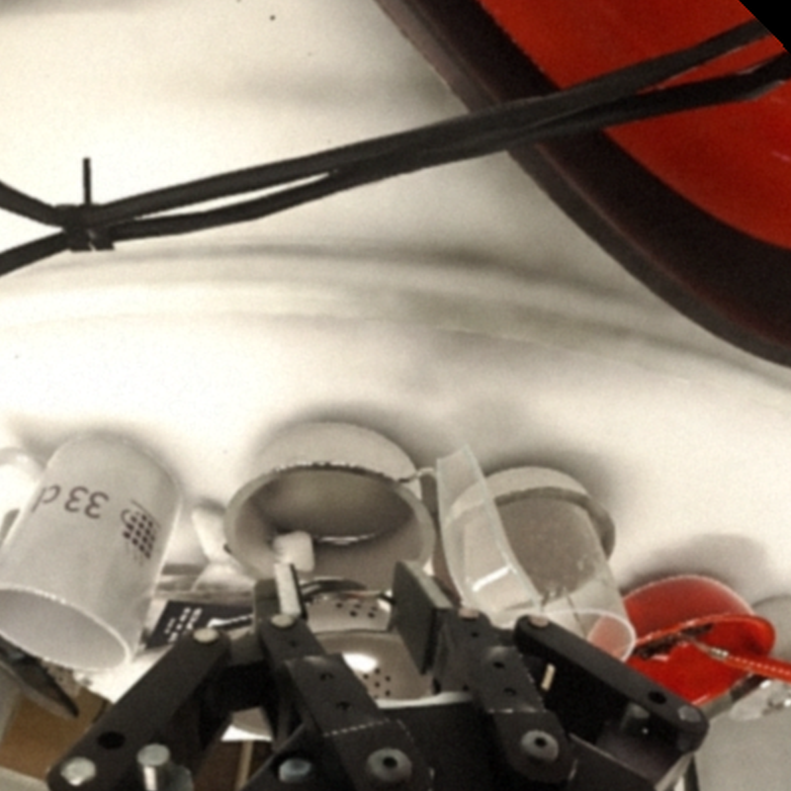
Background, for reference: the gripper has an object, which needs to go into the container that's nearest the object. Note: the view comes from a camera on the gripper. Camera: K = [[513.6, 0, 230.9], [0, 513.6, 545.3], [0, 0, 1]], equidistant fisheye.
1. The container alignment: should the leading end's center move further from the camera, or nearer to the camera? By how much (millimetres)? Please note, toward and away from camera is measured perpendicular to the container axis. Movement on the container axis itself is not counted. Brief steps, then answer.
Leading end at x=318, y=616, container at x=328, y=542
Gap along the axis ≈ 32.8 mm
Pushed straight in, it lands at x=324, y=558
Its miss has a component of 16.6 px further from the camera
Scale that way ≈ 1.29 px/mm
Offset = 16.6 / 1.29 = 12.9 mm
Answer: nearer, 12.9 mm
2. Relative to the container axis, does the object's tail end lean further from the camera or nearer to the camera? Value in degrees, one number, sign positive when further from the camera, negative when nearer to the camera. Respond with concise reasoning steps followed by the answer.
Leading end at x=318, y=616
10 mm back along its center line: x=320, y=634
If it were straight, that would be at x=316, y=635
The difference has a component of 0.6 px nearer to the camera
At about 1.08 px/mm, that's 0.6 / 1.08 = 0.6 mm
Its tail end leans asin(0.6 / 10) = 3° that way, so its leading end points further from the camera
Answer: -3
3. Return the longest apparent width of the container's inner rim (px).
191 px
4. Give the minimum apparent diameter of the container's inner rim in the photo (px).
123 px
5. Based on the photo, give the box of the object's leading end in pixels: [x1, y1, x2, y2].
[256, 577, 379, 647]
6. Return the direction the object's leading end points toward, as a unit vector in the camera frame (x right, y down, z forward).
[0.00, -0.74, 0.67]
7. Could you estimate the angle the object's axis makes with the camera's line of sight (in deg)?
56°
